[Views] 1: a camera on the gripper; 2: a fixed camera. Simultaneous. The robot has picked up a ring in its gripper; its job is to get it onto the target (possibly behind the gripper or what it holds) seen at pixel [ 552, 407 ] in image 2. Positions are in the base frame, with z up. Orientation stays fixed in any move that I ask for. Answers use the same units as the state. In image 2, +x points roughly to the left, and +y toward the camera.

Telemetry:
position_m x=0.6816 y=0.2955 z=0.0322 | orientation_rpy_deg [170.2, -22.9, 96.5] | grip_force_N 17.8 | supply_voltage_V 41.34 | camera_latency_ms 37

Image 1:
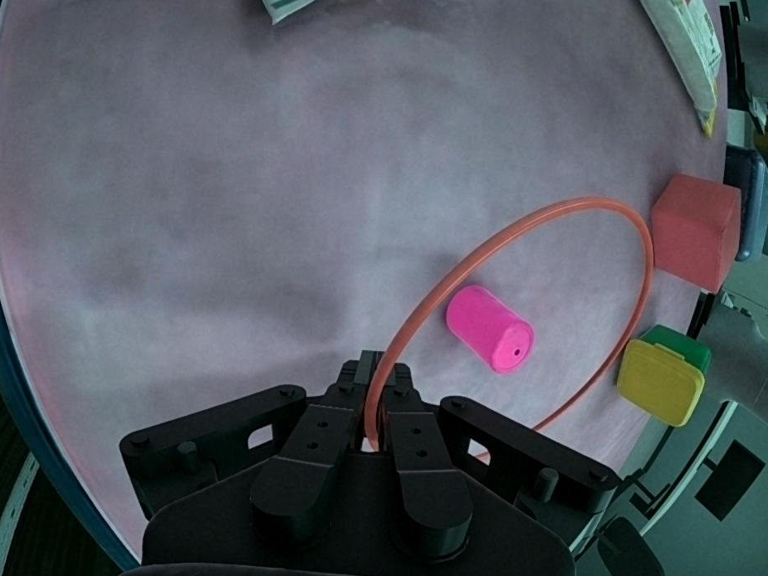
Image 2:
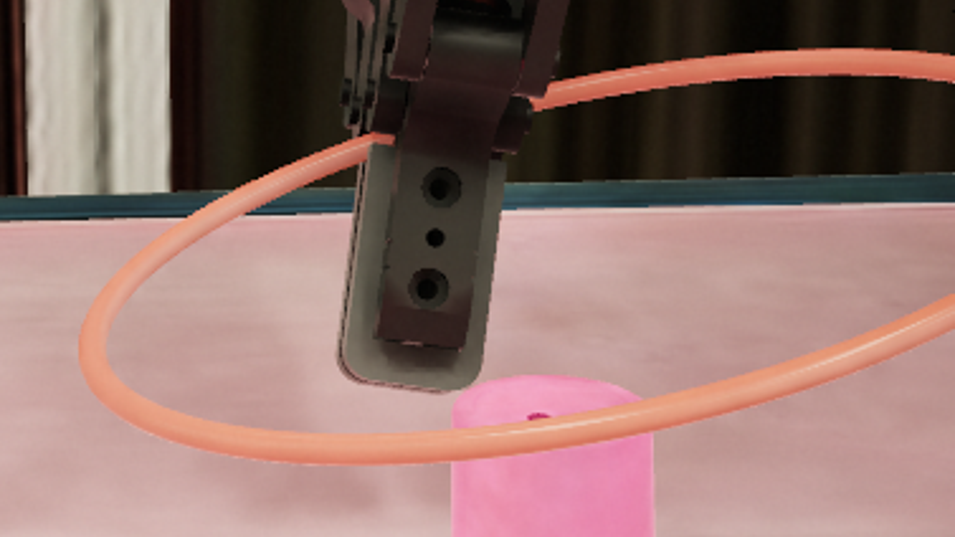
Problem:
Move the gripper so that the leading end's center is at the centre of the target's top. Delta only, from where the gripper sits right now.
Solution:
x=0.0049 y=0.0093 z=-0.0209

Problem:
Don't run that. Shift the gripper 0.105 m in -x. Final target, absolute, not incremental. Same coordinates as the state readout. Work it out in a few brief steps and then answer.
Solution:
Now at x=0.6816 y=0.2955 z=0.0322
Move by x=-0.1050 y=0.0000 z=0.0000
x: 0.6816 - 0.1050 = 0.5766
y: 0.2955 + 0.0000 = 0.2955
z: 0.0322 + 0.0000 = 0.0322
Answer: x=0.5766 y=0.2955 z=0.0322

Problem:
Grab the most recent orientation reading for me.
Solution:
[170.2, -22.9, 96.5]
